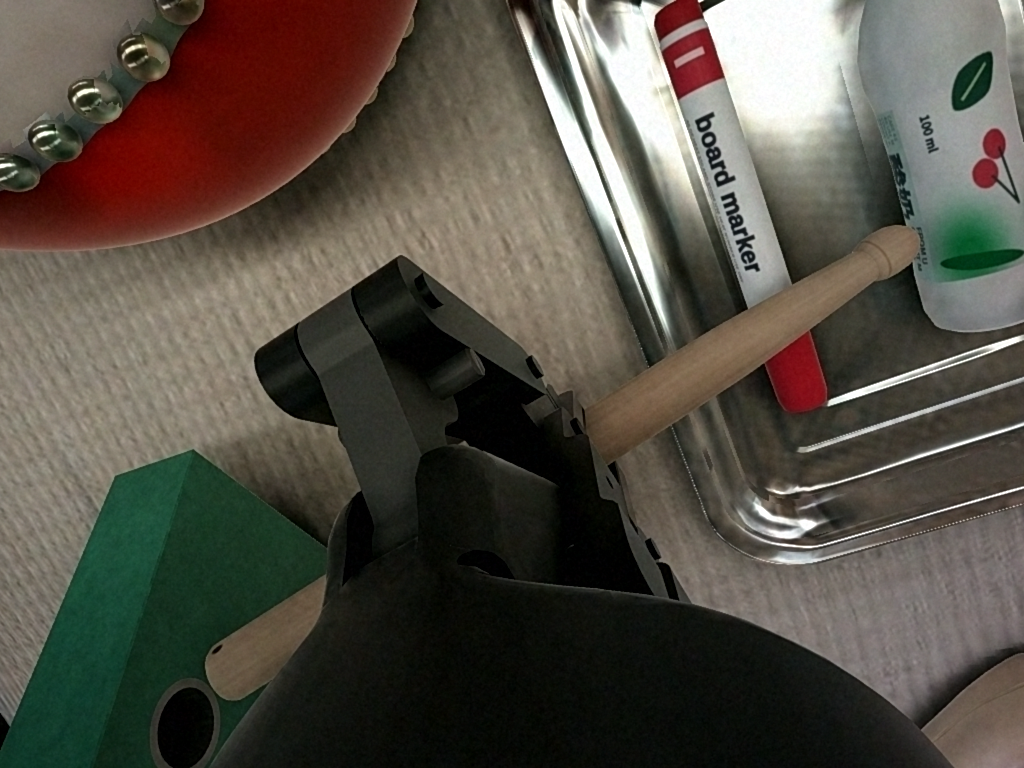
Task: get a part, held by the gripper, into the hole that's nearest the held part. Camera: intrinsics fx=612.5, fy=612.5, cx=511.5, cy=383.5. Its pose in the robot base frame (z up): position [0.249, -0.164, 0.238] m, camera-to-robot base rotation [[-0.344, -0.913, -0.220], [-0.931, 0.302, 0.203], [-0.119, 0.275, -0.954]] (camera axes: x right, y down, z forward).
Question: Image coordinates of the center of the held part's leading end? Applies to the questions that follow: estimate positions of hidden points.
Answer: (223, 674)
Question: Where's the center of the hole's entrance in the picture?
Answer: (187, 727)
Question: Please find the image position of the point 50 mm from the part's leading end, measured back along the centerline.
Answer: (371, 580)
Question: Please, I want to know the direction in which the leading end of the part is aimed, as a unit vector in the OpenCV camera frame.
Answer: [-0.84, 0.54, -0.01]
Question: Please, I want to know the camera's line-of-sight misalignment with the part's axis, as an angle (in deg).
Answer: 57.7°
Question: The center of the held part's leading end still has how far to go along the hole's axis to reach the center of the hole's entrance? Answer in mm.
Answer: 20.6 mm
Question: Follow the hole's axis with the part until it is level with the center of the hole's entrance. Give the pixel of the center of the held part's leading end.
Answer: (164, 689)
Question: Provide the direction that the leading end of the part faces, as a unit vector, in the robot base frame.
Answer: [-0.20, 0.95, 0.26]
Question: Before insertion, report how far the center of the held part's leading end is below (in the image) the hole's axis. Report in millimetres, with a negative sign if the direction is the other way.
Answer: -11.6
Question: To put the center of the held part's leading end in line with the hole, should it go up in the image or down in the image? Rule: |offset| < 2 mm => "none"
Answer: Down
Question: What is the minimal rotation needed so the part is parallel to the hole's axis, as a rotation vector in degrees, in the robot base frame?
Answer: [-15, 0, -12]
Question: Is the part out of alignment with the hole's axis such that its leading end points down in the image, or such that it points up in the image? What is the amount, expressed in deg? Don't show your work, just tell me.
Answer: Down, 18.0°
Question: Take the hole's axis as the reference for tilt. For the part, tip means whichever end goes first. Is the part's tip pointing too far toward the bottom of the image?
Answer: Yes
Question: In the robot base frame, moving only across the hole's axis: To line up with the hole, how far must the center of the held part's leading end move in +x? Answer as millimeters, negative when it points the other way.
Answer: -14.2
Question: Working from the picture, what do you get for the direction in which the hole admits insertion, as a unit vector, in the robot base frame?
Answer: [0.00, 1.00, 0.00]
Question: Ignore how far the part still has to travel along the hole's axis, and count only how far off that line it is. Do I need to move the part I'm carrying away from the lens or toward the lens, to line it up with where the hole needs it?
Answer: I need to move it away from the lens.
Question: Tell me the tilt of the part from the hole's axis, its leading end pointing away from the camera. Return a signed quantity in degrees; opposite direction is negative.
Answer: -6.0
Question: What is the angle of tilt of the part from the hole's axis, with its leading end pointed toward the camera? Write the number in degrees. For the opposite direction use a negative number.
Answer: 6.0
